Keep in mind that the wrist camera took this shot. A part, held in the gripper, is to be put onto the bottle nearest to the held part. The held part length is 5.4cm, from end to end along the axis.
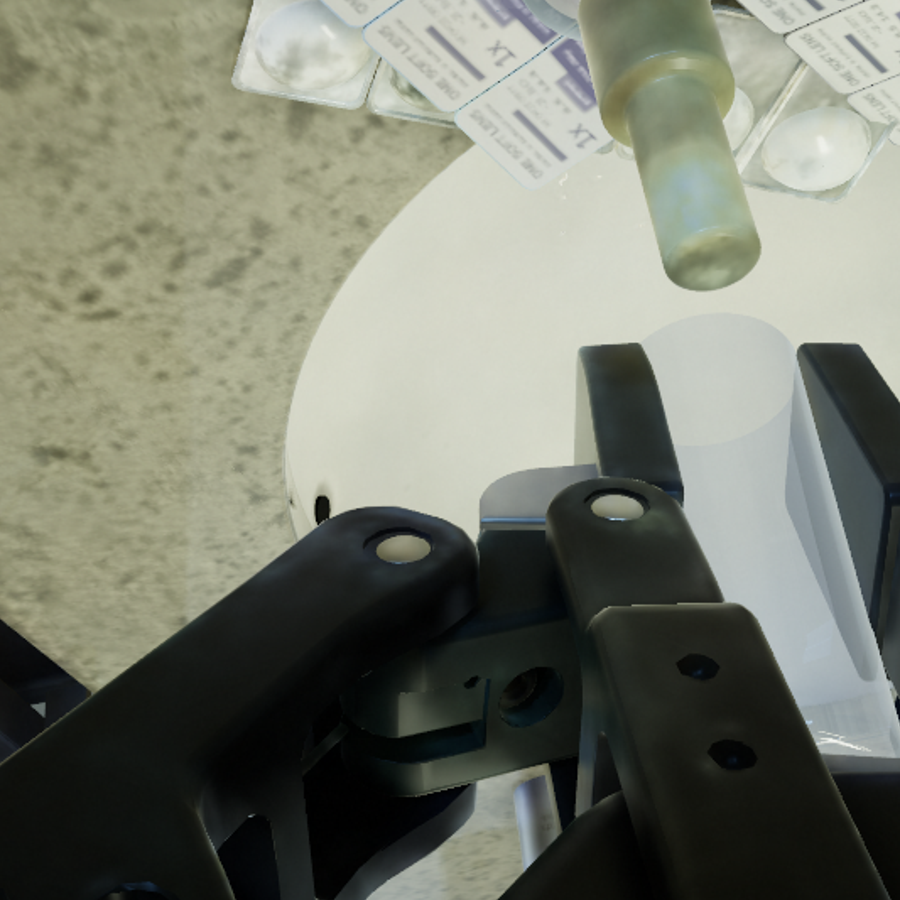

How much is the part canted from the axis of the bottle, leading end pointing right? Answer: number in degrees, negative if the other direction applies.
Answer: 1
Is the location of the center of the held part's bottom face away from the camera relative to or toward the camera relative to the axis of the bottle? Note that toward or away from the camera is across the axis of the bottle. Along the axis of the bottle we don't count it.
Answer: Away
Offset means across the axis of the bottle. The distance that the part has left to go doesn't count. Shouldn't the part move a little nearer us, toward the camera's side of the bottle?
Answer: Yes
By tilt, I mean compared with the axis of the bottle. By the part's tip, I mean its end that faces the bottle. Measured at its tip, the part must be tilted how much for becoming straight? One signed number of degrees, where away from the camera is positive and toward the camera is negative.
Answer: -11°
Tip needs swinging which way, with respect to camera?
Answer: Toward the camera.
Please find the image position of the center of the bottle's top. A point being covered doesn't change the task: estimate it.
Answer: (714, 264)
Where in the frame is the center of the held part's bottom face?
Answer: (707, 381)
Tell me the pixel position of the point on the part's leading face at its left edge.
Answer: (618, 404)
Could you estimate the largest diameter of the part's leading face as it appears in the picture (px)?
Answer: 184 px
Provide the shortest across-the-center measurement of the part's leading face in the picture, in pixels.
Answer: 129 px
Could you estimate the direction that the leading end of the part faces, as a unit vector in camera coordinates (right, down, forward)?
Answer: [-0.05, -0.68, 0.73]
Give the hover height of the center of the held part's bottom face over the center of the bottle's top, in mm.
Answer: 16 mm
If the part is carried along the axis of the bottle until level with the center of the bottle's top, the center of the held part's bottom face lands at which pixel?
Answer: (681, 281)
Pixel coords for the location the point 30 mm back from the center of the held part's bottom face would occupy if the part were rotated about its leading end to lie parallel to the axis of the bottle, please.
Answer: (766, 610)
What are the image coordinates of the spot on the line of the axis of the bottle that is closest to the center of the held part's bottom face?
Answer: (742, 364)
